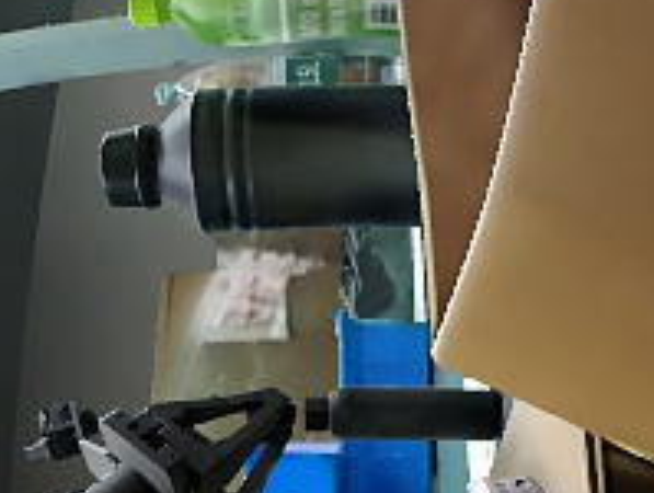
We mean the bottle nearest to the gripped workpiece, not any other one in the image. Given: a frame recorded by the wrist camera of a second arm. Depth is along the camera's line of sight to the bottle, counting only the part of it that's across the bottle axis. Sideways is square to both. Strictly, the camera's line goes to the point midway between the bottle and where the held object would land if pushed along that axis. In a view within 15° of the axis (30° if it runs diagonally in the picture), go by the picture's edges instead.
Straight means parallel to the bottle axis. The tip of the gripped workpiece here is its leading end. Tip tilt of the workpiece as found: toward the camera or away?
As found, the tip is tilted 21° toward the camera.
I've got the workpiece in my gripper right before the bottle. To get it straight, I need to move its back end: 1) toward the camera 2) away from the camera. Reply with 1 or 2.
1
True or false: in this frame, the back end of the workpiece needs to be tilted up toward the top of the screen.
False
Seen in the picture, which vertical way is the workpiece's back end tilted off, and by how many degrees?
Up, 18°
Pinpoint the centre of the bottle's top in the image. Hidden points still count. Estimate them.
[305, 414]
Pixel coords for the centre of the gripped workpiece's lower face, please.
[286, 420]
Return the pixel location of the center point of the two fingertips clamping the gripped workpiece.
[284, 410]
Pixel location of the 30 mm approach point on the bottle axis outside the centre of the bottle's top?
[252, 415]
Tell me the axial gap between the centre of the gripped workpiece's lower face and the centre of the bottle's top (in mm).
11.3 mm
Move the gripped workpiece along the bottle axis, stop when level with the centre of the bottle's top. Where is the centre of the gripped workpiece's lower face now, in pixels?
[306, 419]
